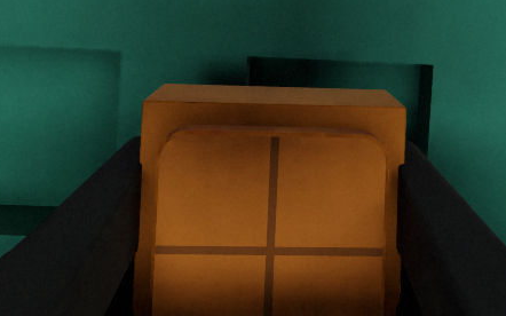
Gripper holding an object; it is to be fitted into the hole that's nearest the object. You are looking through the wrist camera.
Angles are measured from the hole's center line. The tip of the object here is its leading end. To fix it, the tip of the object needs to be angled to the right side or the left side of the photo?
It needs to be angled to the right side.

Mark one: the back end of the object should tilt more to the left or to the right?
left

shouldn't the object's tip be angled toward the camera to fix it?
yes

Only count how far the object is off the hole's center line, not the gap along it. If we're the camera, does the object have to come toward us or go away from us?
away from us

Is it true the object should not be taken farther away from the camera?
No

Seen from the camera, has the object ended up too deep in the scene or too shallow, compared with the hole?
Too shallow

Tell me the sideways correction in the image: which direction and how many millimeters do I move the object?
Right, 10.4 mm

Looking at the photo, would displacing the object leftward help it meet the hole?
No

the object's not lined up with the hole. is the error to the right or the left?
to the left
